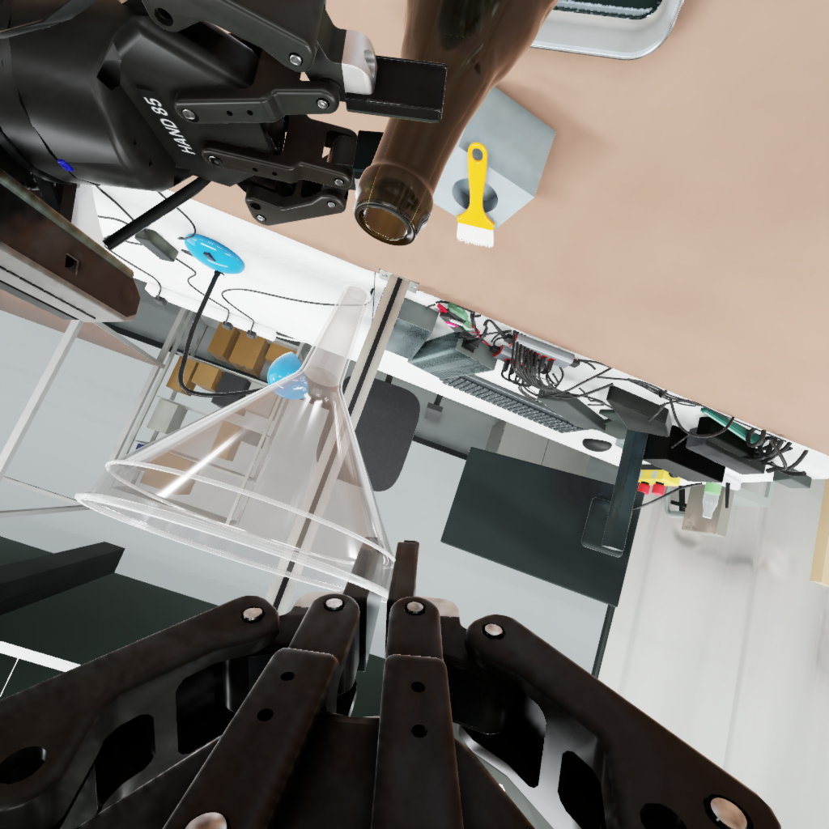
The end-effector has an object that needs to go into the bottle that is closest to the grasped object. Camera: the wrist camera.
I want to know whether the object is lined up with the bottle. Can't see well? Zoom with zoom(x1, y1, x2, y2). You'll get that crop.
zoom(250, 150, 490, 390)
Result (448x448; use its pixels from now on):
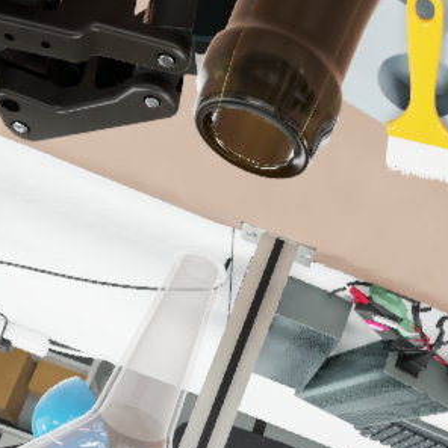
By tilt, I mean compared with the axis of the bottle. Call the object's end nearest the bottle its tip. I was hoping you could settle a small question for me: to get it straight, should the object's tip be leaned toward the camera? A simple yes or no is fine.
Yes
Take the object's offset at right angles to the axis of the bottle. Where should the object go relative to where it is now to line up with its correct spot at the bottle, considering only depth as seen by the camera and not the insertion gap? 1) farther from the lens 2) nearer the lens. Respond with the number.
2
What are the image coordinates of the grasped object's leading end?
(201, 264)
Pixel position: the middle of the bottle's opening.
(251, 140)
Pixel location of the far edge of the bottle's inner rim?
(243, 161)
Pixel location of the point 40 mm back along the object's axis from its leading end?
(137, 411)
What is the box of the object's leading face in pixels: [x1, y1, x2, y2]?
[174, 244, 227, 283]
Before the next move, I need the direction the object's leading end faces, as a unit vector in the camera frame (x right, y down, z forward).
[0.27, -0.86, 0.42]
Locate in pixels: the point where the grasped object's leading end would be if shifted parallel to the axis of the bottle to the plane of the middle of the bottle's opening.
(248, 146)
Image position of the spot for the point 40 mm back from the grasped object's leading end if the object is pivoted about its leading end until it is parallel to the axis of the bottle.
(136, 427)
